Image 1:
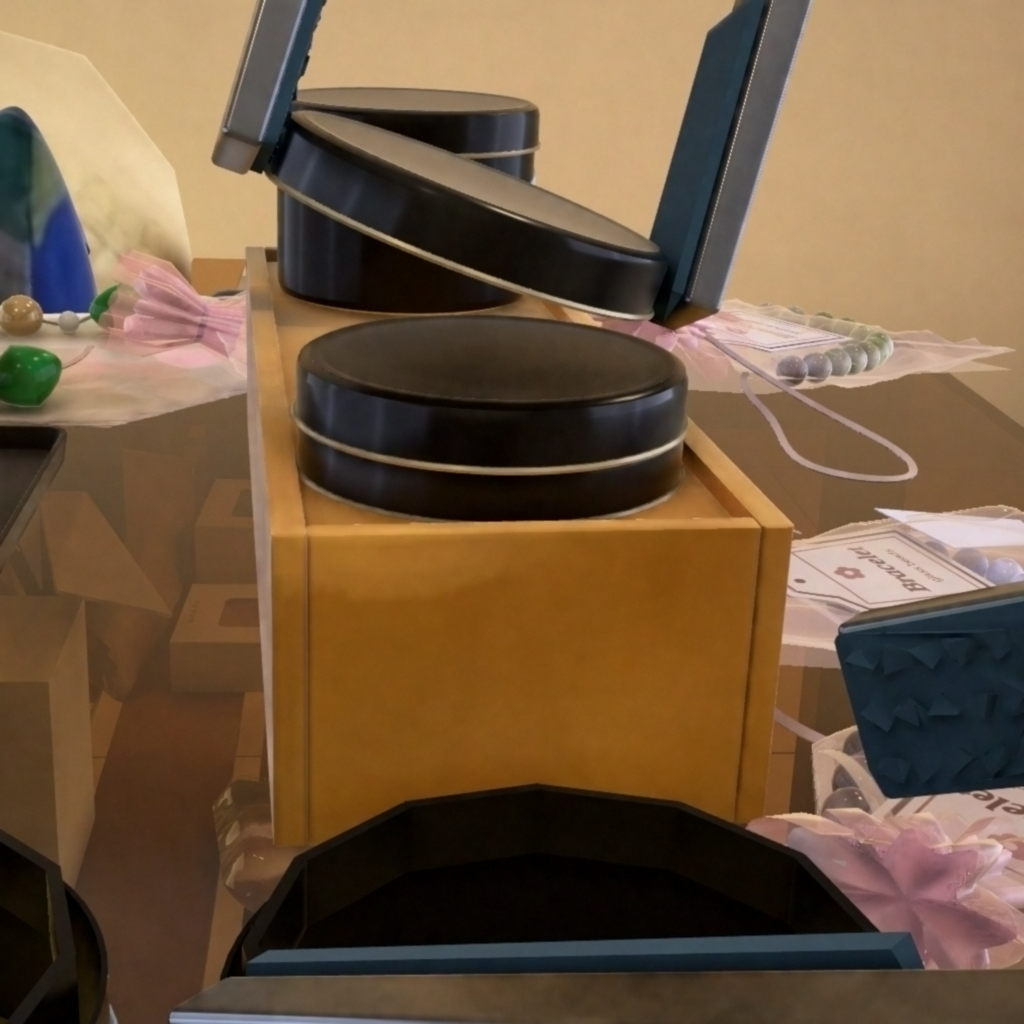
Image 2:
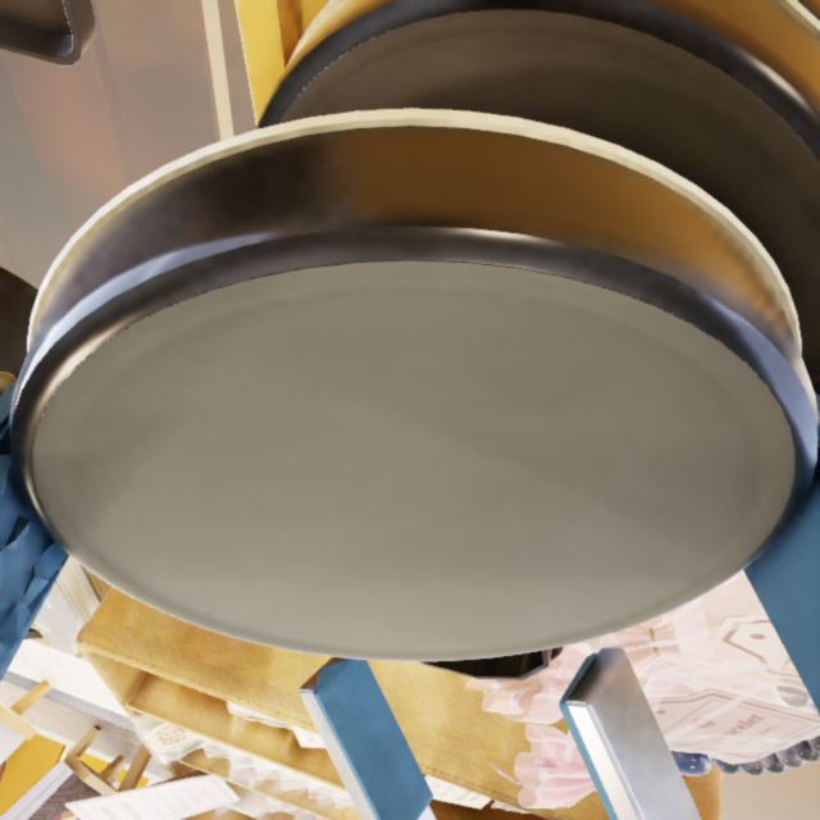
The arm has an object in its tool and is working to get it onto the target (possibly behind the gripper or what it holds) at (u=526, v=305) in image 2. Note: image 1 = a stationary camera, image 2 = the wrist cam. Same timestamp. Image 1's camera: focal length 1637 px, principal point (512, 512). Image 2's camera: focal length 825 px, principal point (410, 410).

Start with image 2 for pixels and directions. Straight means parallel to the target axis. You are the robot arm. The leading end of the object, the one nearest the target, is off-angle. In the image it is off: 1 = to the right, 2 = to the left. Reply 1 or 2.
2

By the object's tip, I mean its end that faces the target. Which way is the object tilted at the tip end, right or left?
Left

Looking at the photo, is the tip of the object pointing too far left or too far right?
It's pointing too far left.

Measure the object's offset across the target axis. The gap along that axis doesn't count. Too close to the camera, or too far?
Too far.

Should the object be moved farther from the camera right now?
No

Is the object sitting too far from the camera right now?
Yes

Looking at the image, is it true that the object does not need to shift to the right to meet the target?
No

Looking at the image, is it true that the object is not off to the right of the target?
Yes
